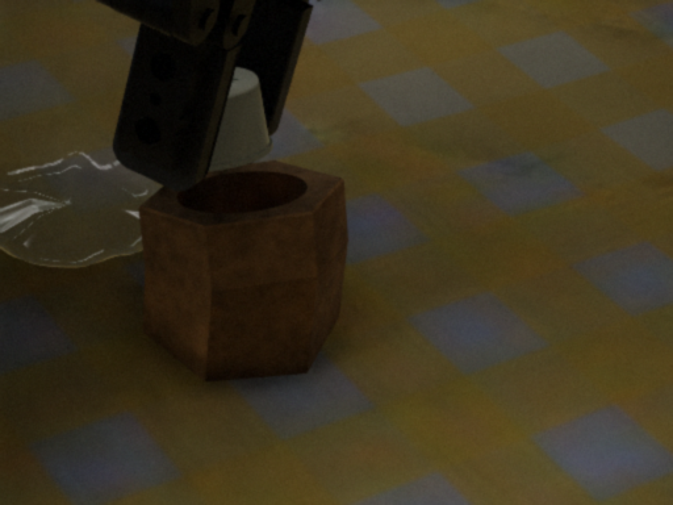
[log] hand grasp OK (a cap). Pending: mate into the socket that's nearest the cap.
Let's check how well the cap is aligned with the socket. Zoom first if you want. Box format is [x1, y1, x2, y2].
[100, 90, 450, 440]
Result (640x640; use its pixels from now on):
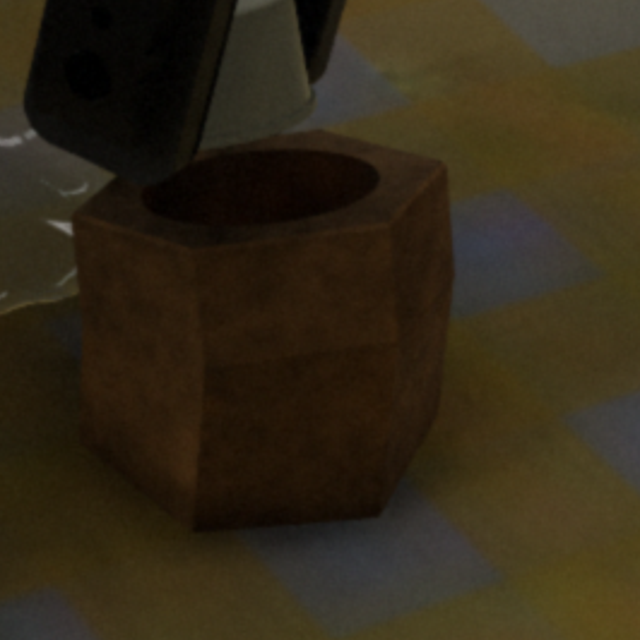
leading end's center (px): x=197, y=116
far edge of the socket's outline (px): x=256, y=150
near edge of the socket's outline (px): x=264, y=224
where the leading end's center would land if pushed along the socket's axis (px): x=208, y=227
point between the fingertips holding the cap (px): x=184, y=65
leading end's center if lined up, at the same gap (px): x=250, y=77
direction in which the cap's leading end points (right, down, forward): [0.09, 0.94, 0.33]
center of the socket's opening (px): x=260, y=186
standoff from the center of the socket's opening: 15.4 mm
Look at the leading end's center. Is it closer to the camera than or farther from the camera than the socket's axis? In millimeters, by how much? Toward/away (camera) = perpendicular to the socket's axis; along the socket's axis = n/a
15.5 mm closer
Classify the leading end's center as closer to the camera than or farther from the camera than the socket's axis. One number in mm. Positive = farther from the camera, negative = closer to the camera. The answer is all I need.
-15.5
